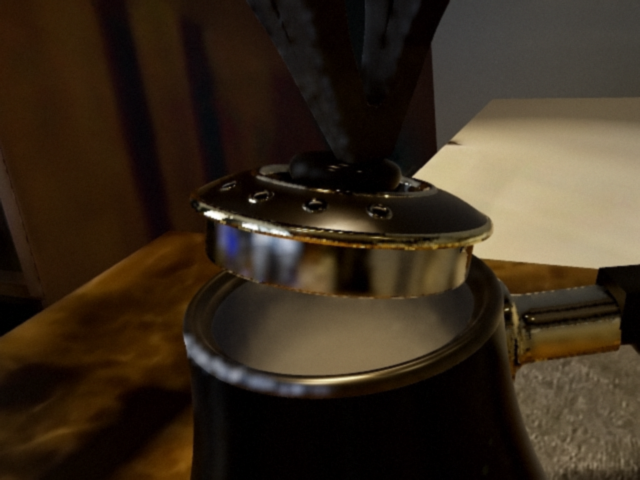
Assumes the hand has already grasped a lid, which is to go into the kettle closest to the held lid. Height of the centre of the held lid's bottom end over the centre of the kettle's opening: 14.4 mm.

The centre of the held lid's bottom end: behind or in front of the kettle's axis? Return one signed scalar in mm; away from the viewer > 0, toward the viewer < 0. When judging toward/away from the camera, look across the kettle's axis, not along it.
-10

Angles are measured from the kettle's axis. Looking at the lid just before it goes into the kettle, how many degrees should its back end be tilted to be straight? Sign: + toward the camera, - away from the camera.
+10.3°

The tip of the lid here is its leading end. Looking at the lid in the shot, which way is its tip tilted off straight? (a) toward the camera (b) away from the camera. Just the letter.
a

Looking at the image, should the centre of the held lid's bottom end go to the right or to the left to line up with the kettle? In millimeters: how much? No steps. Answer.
0 mm

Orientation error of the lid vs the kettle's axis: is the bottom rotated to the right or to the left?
left

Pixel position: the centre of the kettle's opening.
[339, 291]

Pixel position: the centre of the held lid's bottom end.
[336, 259]

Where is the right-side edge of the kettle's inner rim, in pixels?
[485, 274]

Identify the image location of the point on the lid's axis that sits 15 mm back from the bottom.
[341, 205]

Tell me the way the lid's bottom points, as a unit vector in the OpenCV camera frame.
[-0.09, 0.97, 0.21]

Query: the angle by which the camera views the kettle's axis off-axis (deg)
63.0

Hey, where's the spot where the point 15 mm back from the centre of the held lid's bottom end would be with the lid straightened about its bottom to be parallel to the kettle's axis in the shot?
[329, 207]

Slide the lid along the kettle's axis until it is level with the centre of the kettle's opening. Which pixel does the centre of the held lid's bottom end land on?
[341, 306]
